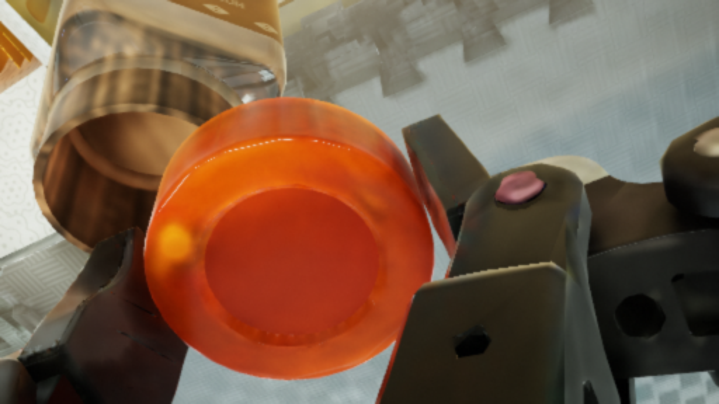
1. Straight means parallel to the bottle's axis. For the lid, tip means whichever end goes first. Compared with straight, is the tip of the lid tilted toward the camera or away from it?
The tip is tilted 14° away from the camera.
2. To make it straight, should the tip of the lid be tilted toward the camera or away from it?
The tip should be tilted 14° toward the camera.
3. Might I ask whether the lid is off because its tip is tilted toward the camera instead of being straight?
No
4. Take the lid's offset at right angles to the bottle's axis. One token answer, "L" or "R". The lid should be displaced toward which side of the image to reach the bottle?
L
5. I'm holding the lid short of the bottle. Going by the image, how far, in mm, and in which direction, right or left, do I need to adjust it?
25 mm, left
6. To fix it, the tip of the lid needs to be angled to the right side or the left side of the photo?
It needs to be angled to the left side.
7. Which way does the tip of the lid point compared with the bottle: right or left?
Right
